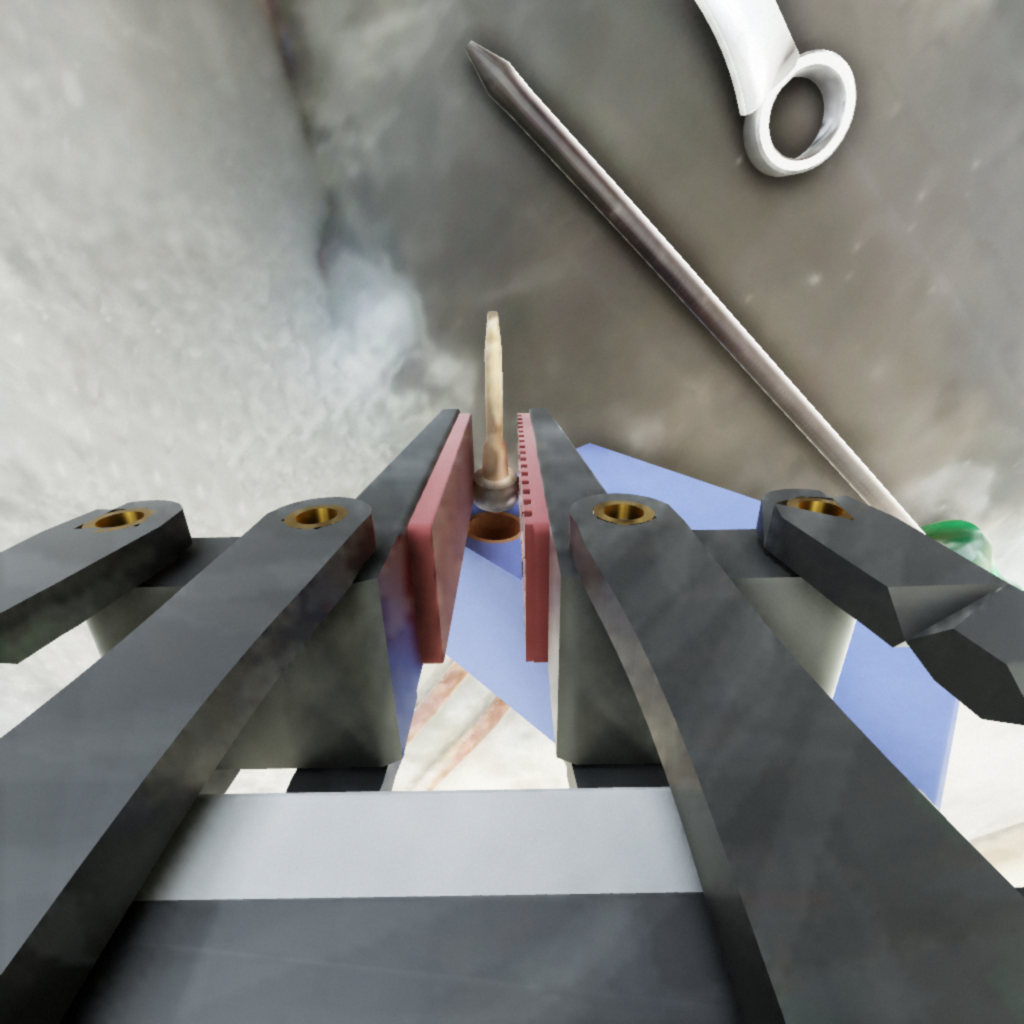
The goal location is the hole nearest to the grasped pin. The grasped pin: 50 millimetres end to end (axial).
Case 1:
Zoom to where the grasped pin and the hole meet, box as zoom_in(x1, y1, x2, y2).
zoom_in(340, 280, 650, 590)
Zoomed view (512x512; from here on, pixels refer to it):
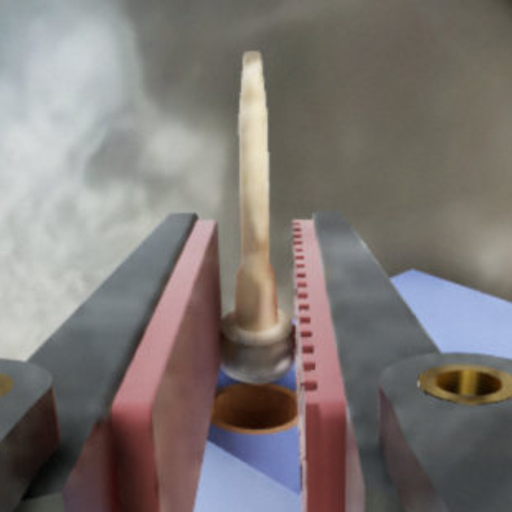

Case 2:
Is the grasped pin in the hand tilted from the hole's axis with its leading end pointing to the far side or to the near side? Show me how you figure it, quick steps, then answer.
If it were straight, the grasped pin would be seen about 61° from end-on
It's seen about 50° from end-on
Its rear end leans 61 - 50 = 11° to the near side, so its leading end points to the far side
Answer: Far side

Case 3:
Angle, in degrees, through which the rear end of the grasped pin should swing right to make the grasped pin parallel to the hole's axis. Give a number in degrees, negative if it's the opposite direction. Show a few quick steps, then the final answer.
Leading end at [257, 370]
30 mm back along its center line: [254, 201]
If it were straight, that would be at [261, 185]
The difference has a component of 5.9 px left
At about 7.2 px/mm, that's 5.9 / 7.2 = 0.8 mm
Its rear end leans asin(0.8 / 30) = 2° that way, so its leading end points right
Answer: 2

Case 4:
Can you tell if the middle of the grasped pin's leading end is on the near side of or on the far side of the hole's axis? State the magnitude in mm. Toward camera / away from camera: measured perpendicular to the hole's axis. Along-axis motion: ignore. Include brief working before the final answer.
Leading end at [257, 370], hole at [255, 407]
Gap along the axis ≈ 3.9 mm
Pushed straight in, it lands at [257, 391]
Its miss has a component of 15.7 px to the far side
Scale that way ≈ 3.19 px/mm
Offset = 15.7 / 3.19 = 4.9 mm
Answer: Far side, 4.9 mm

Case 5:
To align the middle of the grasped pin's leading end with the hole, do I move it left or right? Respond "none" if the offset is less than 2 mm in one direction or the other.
none
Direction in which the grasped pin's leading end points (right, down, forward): [-0.01, 0.76, 0.65]
